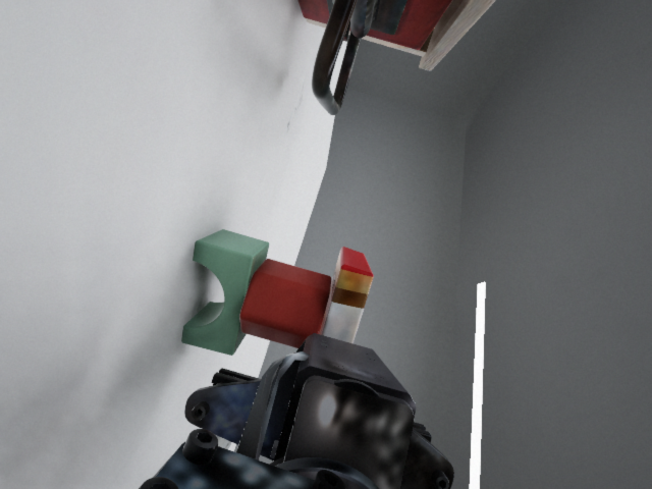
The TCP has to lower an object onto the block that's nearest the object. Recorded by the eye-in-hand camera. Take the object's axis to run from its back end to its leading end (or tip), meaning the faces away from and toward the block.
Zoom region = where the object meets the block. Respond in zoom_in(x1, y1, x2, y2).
zoom_in(250, 220, 460, 430)
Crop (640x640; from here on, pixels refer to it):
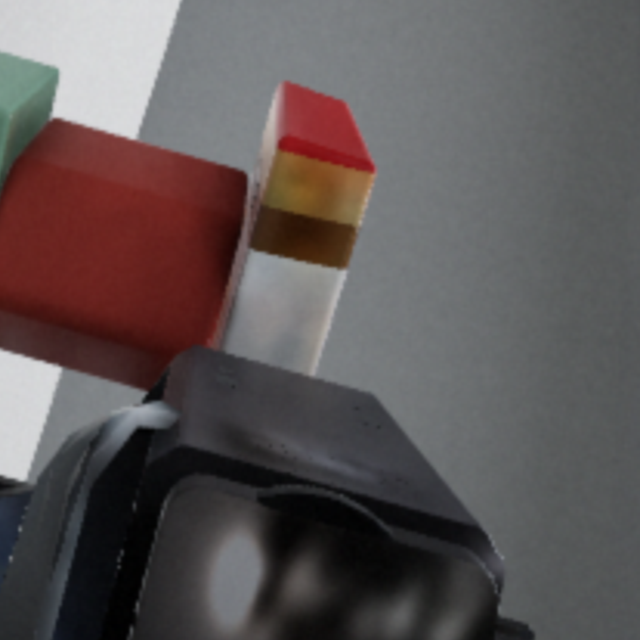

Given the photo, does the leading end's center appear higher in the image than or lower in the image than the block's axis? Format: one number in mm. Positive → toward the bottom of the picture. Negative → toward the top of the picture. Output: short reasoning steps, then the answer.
Leading end at (225, 284), block at (221, 282)
Gap along the axis ≈ 1.1 mm
Pushed straight on, it lands at (220, 283)
Its miss has a component of 1.0 px toward the bottom of the picture
Scale that way ≈ 5.4 px/mm
Offset = 1.0 / 5.4 = 0.2 mm
=> 0.2

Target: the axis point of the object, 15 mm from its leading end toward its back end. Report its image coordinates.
(300, 305)

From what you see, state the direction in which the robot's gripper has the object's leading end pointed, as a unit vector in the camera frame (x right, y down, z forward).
[-0.96, -0.26, 0.01]

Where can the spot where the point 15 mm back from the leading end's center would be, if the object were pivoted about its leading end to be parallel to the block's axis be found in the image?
(300, 306)

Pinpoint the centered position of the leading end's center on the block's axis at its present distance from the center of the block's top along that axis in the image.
(227, 284)
